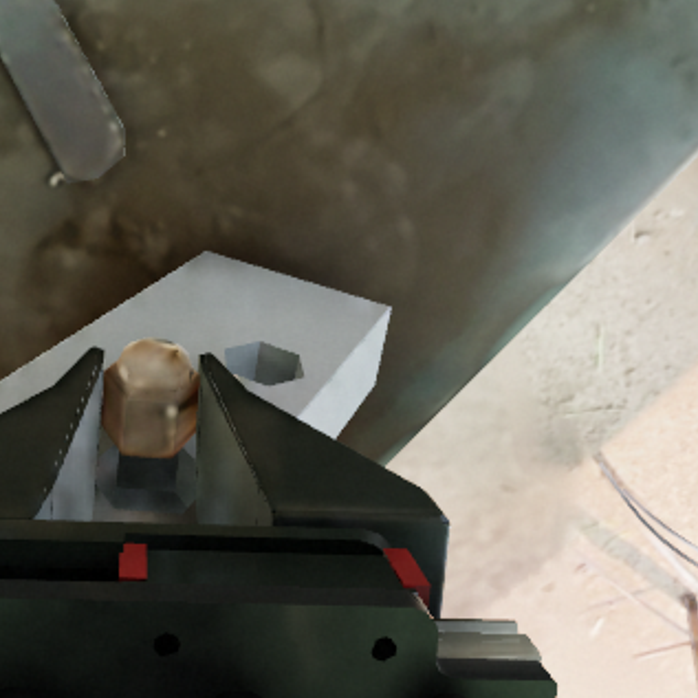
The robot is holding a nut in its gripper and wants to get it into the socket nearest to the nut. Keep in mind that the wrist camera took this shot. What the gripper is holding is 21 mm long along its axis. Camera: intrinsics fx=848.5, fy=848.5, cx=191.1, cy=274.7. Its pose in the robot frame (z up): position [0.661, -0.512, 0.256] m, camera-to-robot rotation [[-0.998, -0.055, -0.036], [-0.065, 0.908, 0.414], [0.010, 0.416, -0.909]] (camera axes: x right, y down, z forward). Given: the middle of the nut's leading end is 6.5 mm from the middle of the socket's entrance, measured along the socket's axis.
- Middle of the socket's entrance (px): [149, 474]
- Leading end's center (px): [148, 432]
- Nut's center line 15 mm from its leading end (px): [153, 372]
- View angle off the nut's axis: 50°
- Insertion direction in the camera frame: [-0.10, 0.91, 0.41]
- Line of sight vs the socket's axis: 52°
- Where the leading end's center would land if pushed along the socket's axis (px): [145, 458]
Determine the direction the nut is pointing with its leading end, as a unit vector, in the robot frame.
[0.04, 1.00, -0.09]
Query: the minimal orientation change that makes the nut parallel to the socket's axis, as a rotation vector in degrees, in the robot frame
[5, 0, 0]
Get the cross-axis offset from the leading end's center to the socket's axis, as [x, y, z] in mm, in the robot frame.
[-0.9, 0.0, 5.2]
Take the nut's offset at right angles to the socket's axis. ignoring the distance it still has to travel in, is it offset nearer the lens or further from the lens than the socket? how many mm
further from the lens, 5 mm
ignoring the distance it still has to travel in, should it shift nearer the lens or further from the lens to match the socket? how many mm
nearer the lens, 5 mm
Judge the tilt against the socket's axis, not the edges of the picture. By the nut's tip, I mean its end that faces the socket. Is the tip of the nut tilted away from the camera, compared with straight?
Yes
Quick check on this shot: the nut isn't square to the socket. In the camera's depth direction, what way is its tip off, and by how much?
Away from the camera, 5°
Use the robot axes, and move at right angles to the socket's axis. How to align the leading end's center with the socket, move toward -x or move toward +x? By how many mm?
1 mm -x
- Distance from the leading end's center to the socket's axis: 5 mm
